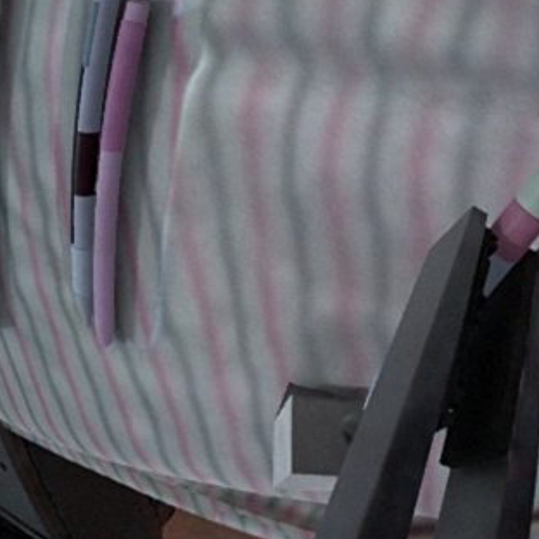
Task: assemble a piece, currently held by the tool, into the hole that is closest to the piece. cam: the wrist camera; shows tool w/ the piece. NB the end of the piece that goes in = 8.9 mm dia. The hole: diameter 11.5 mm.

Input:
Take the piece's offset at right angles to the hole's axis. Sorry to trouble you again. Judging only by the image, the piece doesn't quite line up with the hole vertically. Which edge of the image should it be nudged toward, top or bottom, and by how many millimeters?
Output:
Bottom, 3 mm

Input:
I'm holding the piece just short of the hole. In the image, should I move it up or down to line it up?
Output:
down

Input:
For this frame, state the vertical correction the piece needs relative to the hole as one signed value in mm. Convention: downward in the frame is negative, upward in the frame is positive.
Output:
-3 mm

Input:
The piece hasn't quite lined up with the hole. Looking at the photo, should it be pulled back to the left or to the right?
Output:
It should be pulled back to the right.

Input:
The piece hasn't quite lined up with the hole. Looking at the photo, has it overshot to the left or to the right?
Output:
It has overshot to the left.

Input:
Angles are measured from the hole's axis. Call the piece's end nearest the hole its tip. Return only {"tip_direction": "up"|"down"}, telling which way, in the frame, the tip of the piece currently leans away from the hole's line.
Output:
{"tip_direction": "down"}

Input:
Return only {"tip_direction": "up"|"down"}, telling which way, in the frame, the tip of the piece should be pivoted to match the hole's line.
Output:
{"tip_direction": "up"}

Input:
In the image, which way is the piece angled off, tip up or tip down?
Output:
Tip down

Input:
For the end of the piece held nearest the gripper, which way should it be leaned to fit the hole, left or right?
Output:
left
